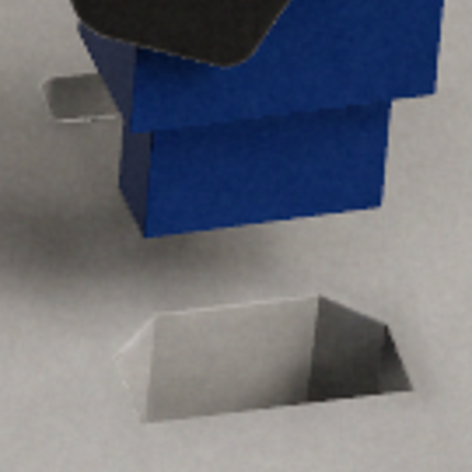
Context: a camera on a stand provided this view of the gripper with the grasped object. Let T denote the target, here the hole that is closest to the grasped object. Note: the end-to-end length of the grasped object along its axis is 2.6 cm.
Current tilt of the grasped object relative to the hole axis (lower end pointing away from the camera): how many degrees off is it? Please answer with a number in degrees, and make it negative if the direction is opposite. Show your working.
Lower end at (245, 188)
10 mm back along its center line: (255, 65)
If it were straight, that would be at (258, 75)
The difference has a component of 9.9 px farther from the camera
At about 9.96 px/mm, that's 9.9 / 9.96 = 1.0 mm
Its rear end leans asin(1.0 / 10) = 6° that way, so its lower end points closer to the camera
So: -6

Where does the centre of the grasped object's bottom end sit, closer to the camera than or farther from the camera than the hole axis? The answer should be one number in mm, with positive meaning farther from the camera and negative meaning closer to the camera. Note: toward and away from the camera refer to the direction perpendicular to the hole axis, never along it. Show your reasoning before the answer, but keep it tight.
Lower end at (245, 188), hole at (257, 354)
Gap along the axis ≈ 8.4 mm
Pushed straight in, it lands at (235, 282)
Its miss has a component of 69.4 px farther from the camera
Scale that way ≈ 10.09 px/mm
Offset = 69.4 / 10.09 = 6.9 mm
So: 6.9
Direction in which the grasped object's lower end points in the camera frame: [-0.07, 0.80, 0.59]
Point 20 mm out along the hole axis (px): (283, 128)
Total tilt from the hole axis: 6°
